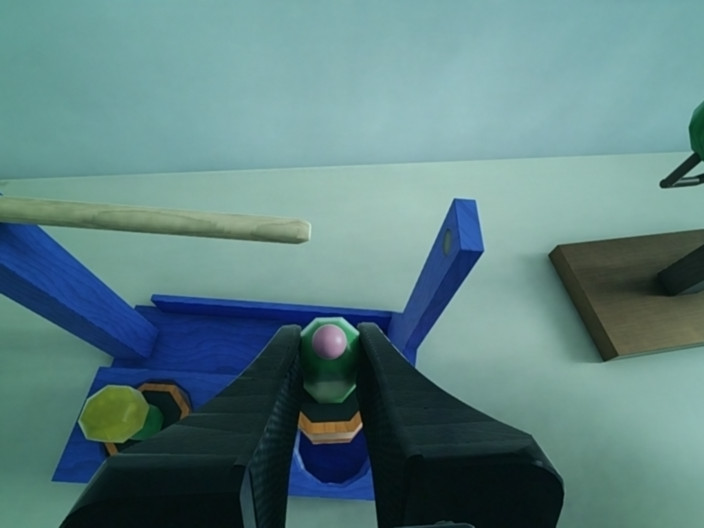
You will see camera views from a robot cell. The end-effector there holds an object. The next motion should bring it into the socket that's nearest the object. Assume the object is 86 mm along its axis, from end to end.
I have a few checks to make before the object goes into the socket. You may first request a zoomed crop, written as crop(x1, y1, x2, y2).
crop(180, 290, 410, 520)
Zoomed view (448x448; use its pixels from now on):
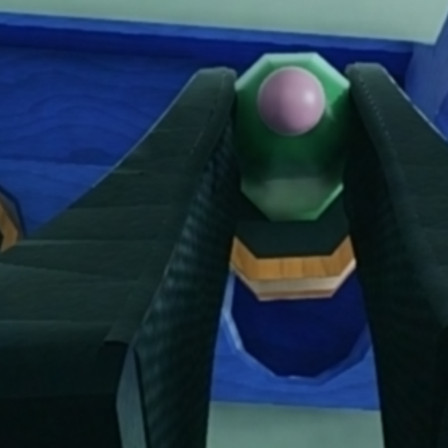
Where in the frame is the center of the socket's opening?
(302, 284)
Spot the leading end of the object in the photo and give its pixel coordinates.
(293, 208)
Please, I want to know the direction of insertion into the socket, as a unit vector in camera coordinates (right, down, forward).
[-0.06, 0.52, 0.85]
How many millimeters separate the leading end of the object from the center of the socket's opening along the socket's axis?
Hard to tell when looking along the axis: roughly 23 to 46 mm. A side view would settle it.
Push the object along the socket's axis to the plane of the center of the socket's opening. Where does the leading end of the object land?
(293, 229)
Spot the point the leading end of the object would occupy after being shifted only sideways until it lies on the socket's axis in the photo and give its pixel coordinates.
(304, 270)
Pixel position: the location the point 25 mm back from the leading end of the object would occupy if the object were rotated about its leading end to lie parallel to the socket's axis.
(294, 186)
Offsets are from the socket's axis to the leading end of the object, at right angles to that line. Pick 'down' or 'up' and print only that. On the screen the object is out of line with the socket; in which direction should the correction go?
down
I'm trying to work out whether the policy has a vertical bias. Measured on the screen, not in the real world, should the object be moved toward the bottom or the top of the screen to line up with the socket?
Bottom
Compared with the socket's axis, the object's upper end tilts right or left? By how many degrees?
1 degree left
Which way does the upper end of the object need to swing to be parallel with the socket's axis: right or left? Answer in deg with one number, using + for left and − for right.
-1
